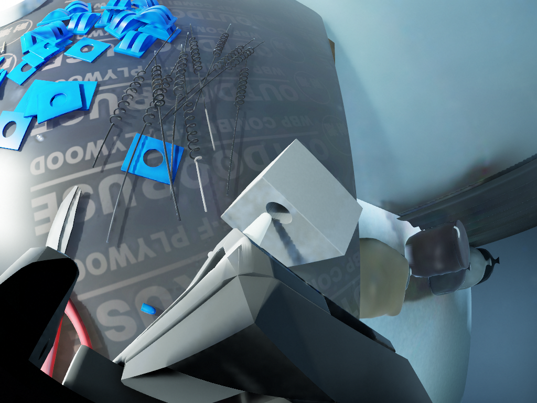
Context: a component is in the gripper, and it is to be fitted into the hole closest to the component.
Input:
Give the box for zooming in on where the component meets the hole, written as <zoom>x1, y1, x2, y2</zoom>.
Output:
<zoom>230, 180, 330, 280</zoom>
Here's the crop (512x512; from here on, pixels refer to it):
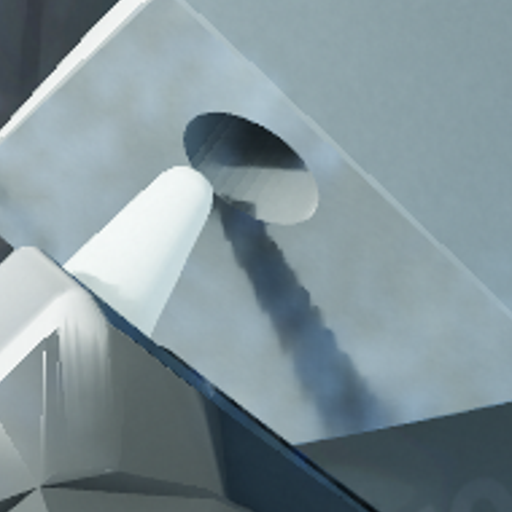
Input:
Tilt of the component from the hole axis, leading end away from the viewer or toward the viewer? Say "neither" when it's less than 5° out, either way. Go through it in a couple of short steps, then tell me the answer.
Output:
If it were straight, the component would be seen about 59° from end-on
It's seen about 59° from end-on
Its tail end leans 59 - 59 = 0°
So: neither
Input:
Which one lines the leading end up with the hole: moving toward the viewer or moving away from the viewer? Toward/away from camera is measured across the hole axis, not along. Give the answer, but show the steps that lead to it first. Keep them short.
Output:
Leading end at (195, 178), hole at (249, 170)
Gap along the axis ≈ 2.5 mm
Pushed straight in, it lands at (207, 163)
Its miss has a component of 19.3 px away from the viewer
Scale that way ≈ 4.98 px/mm
Offset = 19.3 / 4.98 = 3.9 mm
So: toward
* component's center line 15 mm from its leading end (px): (121, 280)
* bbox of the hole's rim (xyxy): [183, 112, 318, 223]
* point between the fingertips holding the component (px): (57, 344)
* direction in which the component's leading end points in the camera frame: [0.50, -0.66, 0.56]
